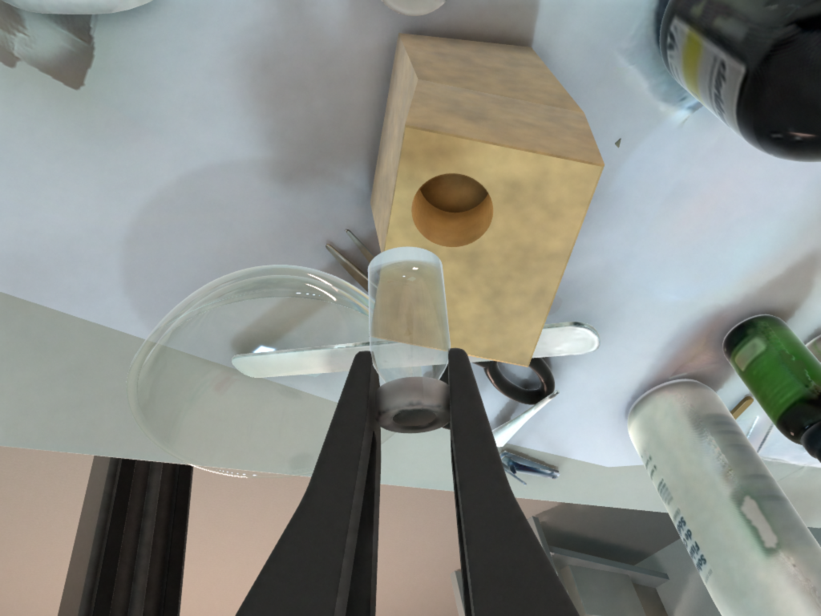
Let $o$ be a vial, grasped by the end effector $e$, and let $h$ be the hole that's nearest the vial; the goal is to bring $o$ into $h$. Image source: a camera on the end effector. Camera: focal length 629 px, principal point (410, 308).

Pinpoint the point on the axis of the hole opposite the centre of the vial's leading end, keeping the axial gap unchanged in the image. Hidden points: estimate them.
(445, 289)
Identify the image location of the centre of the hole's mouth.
(452, 211)
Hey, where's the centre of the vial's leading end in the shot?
(405, 270)
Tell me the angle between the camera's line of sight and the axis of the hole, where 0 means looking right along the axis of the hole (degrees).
27°
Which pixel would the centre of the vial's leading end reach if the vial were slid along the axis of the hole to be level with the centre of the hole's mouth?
(419, 194)
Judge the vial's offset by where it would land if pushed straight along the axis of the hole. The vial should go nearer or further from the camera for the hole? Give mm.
Further, 4 mm.
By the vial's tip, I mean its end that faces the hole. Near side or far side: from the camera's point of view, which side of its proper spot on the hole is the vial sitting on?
Near side
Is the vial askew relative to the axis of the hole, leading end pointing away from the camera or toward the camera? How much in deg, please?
Toward, 21°
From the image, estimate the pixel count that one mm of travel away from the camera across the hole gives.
3.4
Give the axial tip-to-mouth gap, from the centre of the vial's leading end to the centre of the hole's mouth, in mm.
37 mm
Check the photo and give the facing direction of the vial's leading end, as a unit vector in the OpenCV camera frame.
[-0.05, -0.84, 0.54]
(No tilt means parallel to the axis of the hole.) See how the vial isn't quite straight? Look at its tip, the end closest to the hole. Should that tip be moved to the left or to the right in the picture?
Right
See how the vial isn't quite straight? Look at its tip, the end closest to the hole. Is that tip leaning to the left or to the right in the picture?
Left
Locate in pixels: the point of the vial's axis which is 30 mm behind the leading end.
(413, 398)
